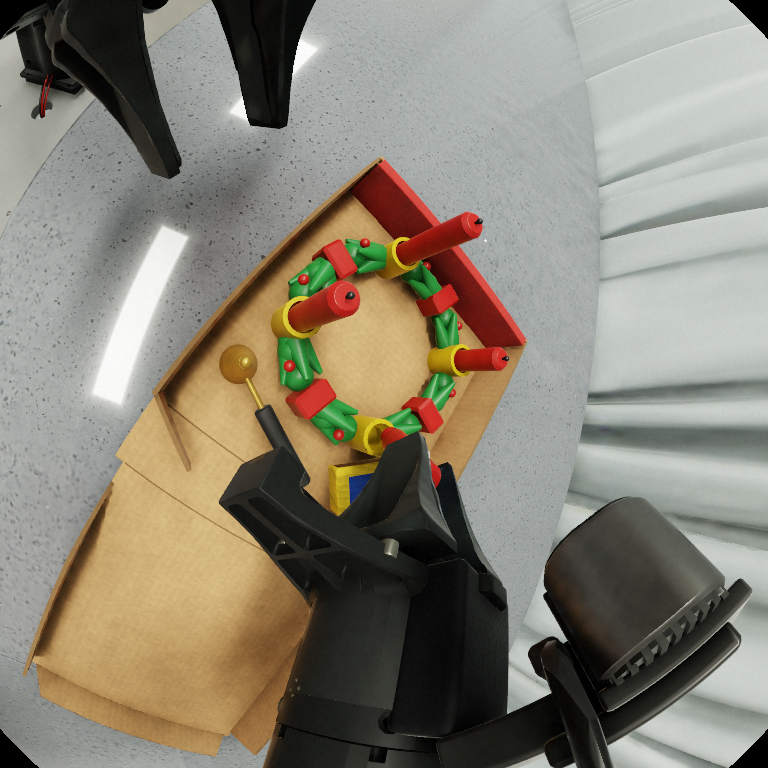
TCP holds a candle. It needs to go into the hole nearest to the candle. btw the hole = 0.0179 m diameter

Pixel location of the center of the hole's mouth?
(380, 438)
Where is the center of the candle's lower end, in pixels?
(389, 435)
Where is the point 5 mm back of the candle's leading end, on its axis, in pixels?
(392, 438)
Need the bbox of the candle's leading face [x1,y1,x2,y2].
[380, 426, 398, 444]
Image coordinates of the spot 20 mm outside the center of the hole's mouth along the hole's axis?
(398, 442)
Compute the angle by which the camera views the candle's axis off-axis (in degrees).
28°
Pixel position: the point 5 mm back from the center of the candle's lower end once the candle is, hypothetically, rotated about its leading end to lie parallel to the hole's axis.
(394, 436)
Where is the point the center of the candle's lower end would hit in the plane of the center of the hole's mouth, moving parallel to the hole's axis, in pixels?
(384, 434)
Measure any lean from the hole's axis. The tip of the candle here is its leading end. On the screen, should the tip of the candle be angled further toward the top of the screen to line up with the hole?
No
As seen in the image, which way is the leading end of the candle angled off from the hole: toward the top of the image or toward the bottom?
top
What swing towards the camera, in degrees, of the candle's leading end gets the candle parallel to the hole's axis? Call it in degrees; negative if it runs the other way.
11
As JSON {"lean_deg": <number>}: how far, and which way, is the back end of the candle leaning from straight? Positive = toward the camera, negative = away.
{"lean_deg": 11}
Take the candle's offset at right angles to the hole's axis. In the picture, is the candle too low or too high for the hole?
It's too high in the picture.
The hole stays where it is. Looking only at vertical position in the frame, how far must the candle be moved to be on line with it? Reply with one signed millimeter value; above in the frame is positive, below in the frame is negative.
-3.0 mm
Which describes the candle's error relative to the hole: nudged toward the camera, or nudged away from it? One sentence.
It's nudged away from the camera.
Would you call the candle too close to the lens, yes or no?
No
